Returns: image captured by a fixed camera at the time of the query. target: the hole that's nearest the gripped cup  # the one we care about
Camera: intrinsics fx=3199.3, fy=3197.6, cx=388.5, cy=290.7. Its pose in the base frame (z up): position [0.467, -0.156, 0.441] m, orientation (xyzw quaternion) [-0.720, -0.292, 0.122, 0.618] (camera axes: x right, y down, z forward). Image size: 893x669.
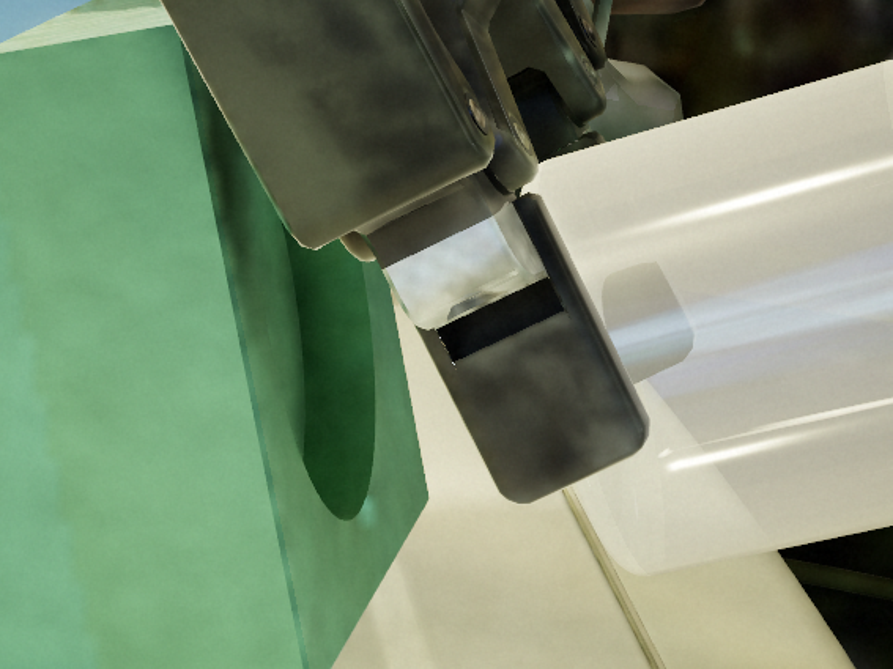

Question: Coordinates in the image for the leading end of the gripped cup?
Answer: (576, 373)

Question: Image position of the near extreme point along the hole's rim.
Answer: (262, 296)

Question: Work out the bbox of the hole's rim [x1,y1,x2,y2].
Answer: [253, 66, 375, 520]

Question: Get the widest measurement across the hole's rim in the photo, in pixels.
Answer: 459 px

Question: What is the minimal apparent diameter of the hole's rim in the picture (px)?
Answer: 103 px

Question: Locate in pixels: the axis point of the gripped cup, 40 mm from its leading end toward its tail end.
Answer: (846, 305)

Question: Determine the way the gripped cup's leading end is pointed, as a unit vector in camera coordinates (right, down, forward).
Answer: [-0.94, 0.25, 0.22]

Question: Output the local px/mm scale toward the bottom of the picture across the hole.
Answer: 6.8

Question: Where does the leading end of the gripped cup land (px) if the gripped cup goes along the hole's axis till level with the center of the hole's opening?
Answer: (333, 407)

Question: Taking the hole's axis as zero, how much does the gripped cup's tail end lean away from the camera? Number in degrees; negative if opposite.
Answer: -1

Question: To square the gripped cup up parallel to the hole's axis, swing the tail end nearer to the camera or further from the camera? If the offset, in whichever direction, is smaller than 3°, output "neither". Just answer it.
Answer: neither

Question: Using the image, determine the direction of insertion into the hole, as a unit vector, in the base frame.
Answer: [-0.84, -0.40, -0.36]

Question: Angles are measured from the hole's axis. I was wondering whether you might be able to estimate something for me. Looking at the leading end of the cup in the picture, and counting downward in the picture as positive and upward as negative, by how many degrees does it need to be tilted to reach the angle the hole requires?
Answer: -6°

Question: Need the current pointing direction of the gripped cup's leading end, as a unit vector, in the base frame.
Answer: [-0.81, -0.37, -0.46]

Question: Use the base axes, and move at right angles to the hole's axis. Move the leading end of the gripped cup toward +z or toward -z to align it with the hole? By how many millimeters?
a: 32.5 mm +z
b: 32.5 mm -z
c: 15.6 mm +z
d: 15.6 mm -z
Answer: c

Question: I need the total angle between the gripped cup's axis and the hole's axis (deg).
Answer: 6°

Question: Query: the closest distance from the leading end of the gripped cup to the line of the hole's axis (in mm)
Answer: 17.0 mm
